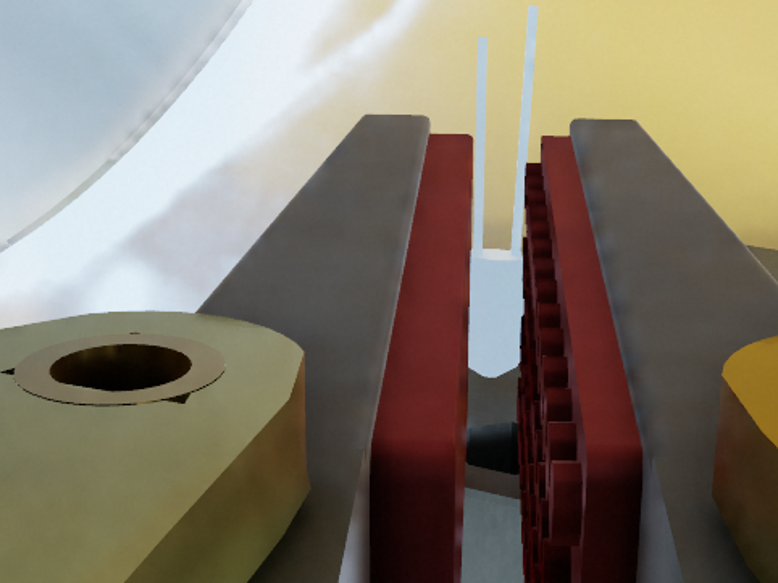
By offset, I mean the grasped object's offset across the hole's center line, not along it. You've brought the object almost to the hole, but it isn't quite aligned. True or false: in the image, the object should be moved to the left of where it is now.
False

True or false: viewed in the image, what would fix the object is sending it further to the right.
True

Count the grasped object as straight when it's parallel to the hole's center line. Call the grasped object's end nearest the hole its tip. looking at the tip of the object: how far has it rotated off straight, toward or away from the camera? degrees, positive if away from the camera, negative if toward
-11°

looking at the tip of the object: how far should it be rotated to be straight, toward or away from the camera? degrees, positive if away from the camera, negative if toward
+11°

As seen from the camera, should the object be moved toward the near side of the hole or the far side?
far

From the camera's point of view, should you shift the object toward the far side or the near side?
The far side
